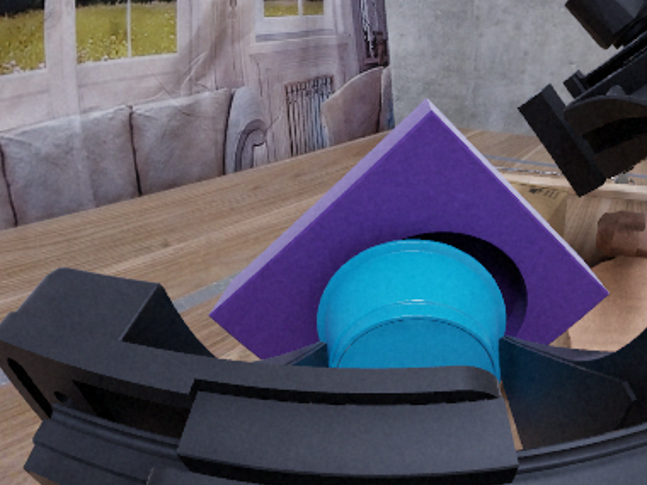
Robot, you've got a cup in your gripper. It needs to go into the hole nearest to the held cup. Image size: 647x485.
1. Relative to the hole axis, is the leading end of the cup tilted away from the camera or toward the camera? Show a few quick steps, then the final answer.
If it were straight, the cup would be seen about 36° from end-on
It's seen about 29° from end-on
Its rear end leans 36 - 29 = 7° toward the camera, so its leading end points away from the camera
So: away
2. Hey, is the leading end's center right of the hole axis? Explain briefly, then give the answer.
Leading end at [411, 325], hole at [438, 312]
Gap along the axis ≈ 8.8 mm
Pushed straight in, it lands at [411, 313]
Its miss has a component of 26.8 px left
Scale that way ≈ 2.4 px/mm
Offset = 26.8 / 2.4 = 11.2 mm
So: no
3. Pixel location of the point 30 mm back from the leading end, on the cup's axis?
[414, 365]
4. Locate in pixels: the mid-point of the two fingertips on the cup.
[410, 351]
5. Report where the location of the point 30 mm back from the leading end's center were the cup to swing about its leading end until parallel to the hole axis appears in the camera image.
[413, 373]
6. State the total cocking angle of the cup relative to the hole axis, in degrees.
7 degrees
